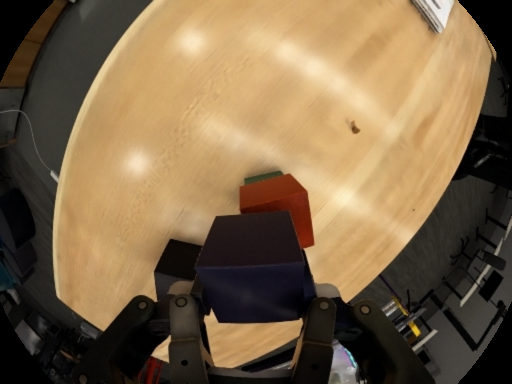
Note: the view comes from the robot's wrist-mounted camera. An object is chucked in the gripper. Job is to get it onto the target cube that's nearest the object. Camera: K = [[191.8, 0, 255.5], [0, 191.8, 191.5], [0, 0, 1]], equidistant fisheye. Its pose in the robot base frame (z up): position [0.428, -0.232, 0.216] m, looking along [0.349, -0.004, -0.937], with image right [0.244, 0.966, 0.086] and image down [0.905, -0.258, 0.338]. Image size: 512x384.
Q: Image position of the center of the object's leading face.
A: (255, 243)
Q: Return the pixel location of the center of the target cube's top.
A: (280, 229)
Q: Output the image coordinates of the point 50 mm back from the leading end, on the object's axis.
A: (253, 300)
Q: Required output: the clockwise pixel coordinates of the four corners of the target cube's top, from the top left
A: (238, 209), (308, 190), (315, 245), (256, 262)
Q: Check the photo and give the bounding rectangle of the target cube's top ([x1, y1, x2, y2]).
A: [238, 190, 315, 262]
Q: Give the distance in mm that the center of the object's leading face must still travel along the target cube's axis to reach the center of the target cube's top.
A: 8.6 mm
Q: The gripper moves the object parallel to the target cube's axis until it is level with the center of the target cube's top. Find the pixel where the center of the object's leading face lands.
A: (254, 237)
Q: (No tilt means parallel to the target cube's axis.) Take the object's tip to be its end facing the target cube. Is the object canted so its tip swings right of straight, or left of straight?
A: Right
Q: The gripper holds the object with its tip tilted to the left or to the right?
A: The tip is tilted to the right.
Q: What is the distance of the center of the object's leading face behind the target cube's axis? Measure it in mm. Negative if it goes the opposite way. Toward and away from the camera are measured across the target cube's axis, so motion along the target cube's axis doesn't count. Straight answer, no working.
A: 0.6
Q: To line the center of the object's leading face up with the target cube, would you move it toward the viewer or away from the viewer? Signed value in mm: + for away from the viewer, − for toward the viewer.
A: -0.6
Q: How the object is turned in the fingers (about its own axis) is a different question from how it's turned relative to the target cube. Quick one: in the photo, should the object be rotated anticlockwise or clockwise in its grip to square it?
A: It should be rotated clockwise in its grip.
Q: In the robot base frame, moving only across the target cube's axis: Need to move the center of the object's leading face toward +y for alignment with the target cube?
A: Yes
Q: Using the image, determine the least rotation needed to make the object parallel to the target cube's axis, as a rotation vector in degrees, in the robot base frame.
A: [-6, 0, 0]
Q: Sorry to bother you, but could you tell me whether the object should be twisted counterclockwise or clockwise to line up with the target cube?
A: Counterclockwise
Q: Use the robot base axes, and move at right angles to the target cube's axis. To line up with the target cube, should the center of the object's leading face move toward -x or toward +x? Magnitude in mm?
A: -x, 0.6 mm
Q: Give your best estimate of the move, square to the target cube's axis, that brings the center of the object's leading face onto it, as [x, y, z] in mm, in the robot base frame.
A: [-0.6, 20.2, 0.0]
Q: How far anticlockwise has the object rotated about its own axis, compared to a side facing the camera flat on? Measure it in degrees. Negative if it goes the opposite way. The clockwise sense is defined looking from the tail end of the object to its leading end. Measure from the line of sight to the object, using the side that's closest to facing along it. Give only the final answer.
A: 8
